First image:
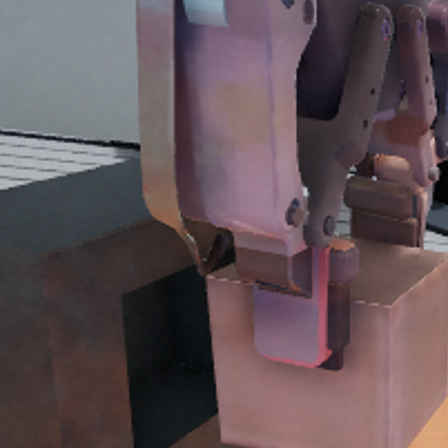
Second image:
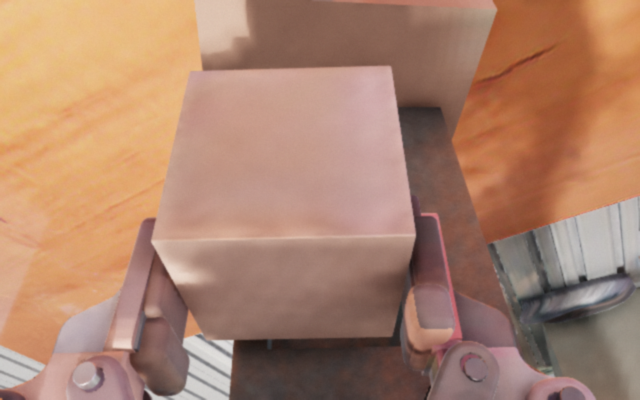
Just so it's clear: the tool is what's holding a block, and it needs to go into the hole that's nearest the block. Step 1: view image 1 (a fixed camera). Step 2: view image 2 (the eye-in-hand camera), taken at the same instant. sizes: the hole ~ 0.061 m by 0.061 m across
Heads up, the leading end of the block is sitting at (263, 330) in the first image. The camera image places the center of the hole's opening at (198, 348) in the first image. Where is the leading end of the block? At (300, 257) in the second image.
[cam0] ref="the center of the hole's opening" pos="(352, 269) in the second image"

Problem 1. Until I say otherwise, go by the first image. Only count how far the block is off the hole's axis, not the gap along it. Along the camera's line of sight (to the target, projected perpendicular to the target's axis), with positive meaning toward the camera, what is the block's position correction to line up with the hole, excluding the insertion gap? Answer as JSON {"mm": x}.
{"mm": 15}

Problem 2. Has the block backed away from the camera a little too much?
Yes

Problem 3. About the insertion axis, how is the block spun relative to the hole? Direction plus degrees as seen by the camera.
CW 2°

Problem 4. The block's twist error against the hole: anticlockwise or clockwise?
The twist error is clockwise.

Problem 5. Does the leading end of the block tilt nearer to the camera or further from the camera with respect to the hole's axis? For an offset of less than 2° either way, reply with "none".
none

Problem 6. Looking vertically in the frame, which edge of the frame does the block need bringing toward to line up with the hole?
The bottom edge

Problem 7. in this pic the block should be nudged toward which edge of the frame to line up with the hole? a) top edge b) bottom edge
b

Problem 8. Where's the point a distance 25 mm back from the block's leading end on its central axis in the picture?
(330, 341)

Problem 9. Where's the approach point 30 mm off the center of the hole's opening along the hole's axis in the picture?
(279, 373)

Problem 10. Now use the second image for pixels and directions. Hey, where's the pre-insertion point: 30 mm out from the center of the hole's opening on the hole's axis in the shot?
(360, 217)

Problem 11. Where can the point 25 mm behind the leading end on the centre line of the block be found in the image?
(295, 216)

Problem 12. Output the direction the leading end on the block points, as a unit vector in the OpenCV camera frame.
[0.03, 0.60, 0.80]

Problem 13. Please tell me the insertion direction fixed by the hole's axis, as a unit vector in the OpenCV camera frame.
[-0.04, 0.67, 0.74]

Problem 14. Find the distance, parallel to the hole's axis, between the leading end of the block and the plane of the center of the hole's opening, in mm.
11 mm

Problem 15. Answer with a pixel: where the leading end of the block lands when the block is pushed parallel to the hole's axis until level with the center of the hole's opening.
(299, 275)

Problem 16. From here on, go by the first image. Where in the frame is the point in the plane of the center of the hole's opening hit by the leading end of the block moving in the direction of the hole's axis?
(235, 322)

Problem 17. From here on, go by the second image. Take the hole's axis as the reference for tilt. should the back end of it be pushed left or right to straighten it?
right

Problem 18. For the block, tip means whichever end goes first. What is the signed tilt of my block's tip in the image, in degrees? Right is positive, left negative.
3°

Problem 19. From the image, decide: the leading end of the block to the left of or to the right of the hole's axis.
left
